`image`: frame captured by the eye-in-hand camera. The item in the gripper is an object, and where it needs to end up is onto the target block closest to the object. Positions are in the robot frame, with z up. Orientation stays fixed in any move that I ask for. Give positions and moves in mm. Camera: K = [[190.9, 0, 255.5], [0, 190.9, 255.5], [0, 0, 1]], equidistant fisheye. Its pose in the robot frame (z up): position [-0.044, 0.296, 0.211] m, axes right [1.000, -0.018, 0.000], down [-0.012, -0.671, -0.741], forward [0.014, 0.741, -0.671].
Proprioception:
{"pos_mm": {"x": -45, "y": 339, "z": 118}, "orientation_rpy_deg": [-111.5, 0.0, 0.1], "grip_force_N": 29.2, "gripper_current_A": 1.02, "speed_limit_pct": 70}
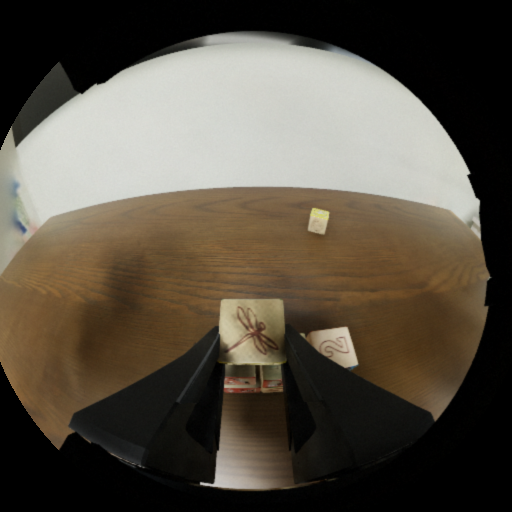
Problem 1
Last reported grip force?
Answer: 29.2 N

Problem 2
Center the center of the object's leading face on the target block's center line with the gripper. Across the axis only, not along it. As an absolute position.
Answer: {"x": -59, "y": 333, "z": 118}
